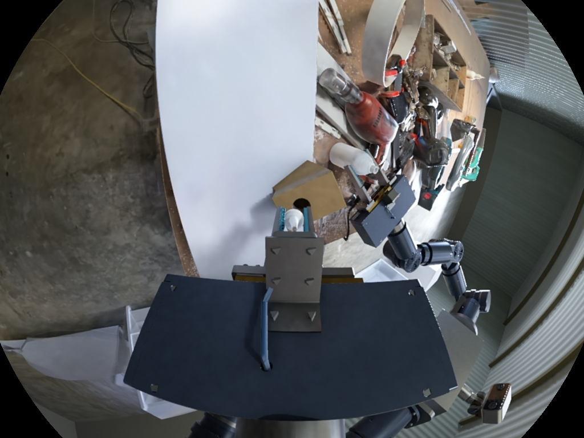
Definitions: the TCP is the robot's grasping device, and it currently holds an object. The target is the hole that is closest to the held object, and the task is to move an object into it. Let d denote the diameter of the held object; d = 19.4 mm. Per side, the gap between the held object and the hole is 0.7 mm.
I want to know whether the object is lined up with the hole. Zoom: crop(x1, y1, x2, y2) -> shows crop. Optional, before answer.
crop(240, 180, 340, 280)
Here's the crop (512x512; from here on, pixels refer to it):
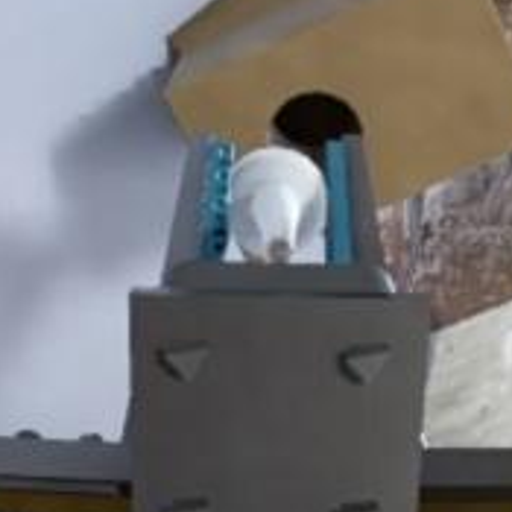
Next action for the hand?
Tilt the object's back end 12° toward the bottom of the picture, pivoting on its leading end. Move the object 8.6 mm to the right and 3.4 mm toward the top of the picture. Then slide it straight in.
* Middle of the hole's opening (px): (315, 138)
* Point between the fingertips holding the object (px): (275, 173)
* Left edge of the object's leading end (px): (223, 198)
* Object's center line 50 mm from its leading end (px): (278, 231)
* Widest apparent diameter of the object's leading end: 102 px
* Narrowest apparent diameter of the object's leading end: 100 px
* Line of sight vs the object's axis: 6°
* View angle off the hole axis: 14°
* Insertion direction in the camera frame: [0.01, -0.30, 0.95]
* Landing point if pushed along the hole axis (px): (275, 153)
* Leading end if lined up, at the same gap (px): (320, 181)
